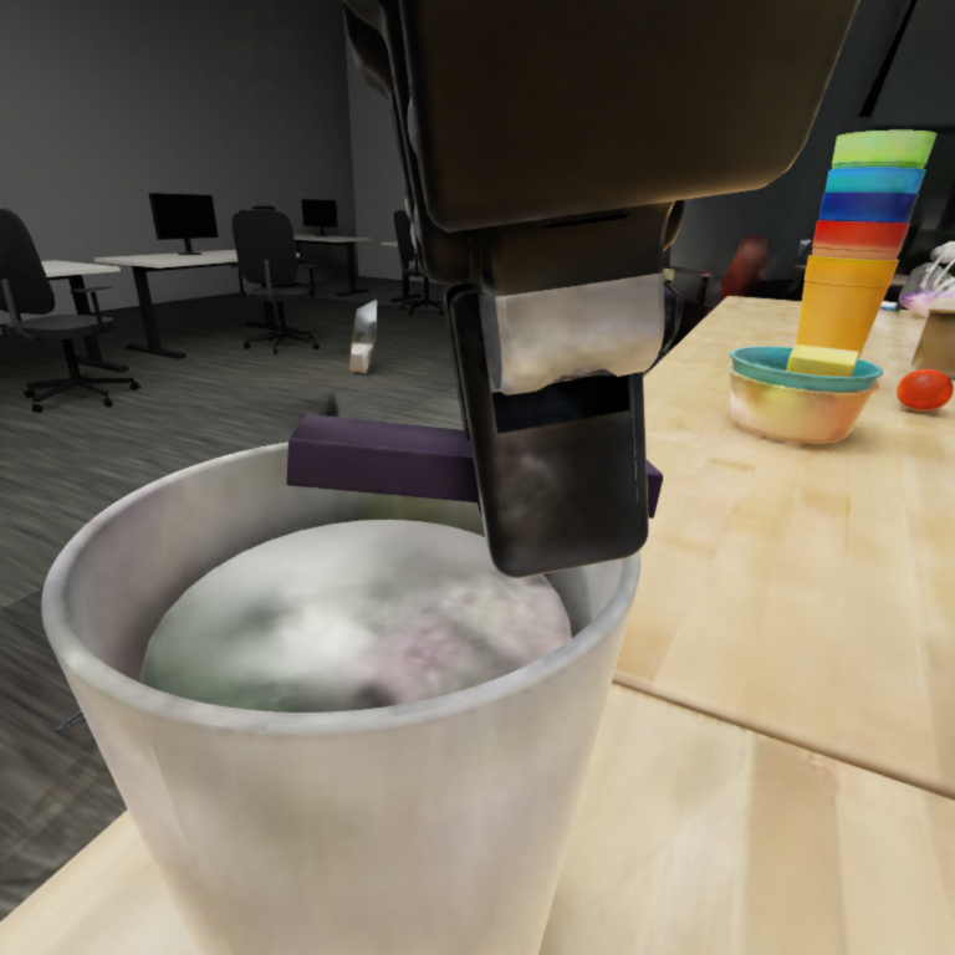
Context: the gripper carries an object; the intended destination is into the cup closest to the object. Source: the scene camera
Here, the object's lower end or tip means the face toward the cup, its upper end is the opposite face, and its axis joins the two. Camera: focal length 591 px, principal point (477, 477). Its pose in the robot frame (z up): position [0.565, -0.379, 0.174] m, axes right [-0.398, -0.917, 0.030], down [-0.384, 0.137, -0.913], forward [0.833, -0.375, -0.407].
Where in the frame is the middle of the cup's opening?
(364, 523)
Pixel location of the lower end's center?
(472, 486)
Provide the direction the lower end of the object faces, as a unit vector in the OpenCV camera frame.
[-0.12, 0.94, 0.33]
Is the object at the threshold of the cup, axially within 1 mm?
No
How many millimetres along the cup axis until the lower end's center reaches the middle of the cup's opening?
15.1 mm
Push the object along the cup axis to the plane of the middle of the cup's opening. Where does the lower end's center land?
(469, 569)
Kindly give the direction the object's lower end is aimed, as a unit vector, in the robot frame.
[-0.04, 0.12, -0.99]
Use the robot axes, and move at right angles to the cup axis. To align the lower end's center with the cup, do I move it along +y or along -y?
+y
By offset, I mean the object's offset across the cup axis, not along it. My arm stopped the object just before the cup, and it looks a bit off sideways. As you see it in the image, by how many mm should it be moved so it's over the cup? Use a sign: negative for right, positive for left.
+18.3 mm
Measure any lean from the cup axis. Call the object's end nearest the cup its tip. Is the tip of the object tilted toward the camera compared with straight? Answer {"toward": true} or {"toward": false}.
{"toward": true}
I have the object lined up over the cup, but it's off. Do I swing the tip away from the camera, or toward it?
Away from the camera.
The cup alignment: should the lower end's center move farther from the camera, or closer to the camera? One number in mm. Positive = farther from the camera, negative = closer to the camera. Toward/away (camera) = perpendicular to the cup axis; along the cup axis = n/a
16.9
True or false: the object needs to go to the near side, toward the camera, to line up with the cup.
False
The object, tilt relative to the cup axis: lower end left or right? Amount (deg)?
6 degrees left
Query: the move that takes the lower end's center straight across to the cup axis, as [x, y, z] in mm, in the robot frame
[21.6, 12.4, 0.0]
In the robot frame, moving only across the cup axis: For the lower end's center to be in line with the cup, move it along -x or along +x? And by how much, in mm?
21.6 mm +x
